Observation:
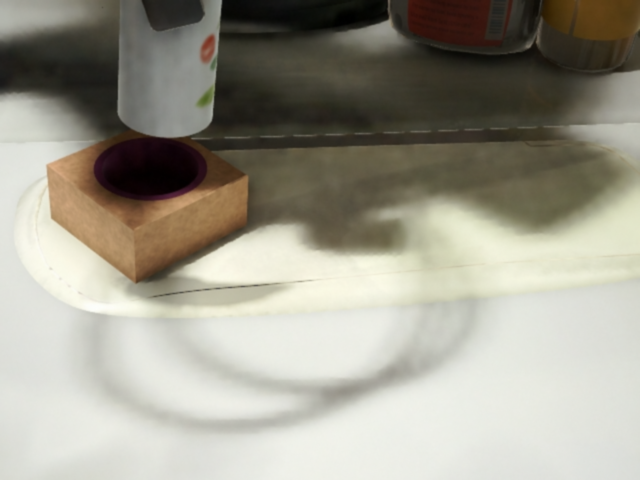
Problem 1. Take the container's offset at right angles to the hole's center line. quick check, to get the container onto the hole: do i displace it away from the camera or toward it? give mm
away from the camera, 2 mm
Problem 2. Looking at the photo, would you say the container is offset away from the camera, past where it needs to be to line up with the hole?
No
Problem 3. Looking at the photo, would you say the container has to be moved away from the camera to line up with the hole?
Yes
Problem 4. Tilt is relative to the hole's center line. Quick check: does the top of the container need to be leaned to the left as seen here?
Yes.
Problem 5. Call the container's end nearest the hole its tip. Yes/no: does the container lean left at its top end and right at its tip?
no
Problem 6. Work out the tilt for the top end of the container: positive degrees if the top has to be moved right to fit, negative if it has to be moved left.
-3.3°
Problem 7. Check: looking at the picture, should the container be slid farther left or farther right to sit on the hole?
Farther left
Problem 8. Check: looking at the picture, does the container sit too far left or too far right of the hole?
Too far right
